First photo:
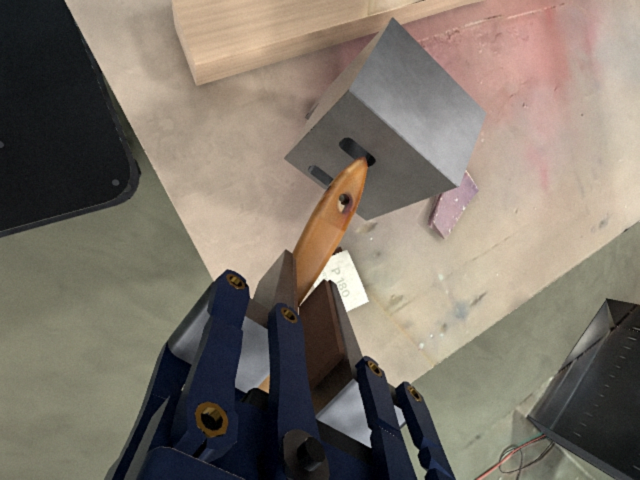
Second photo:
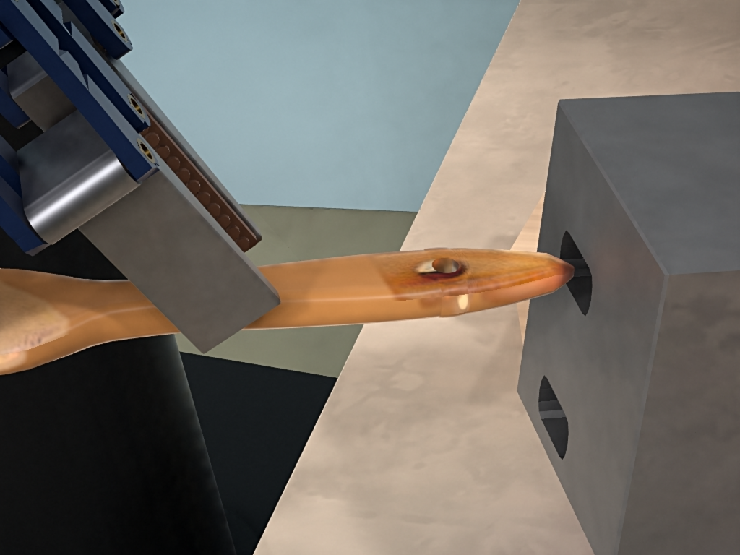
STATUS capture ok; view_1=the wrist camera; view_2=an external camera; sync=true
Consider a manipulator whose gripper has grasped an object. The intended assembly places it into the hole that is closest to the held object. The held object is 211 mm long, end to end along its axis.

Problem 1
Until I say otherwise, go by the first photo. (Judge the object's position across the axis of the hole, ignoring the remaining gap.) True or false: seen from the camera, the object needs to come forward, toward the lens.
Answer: False

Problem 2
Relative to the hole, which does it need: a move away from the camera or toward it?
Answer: away

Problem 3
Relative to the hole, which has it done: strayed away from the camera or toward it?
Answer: toward

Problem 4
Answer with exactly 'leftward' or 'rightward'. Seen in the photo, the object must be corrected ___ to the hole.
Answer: leftward

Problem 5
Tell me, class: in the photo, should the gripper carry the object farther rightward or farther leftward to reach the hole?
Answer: It should carry it farther leftward.
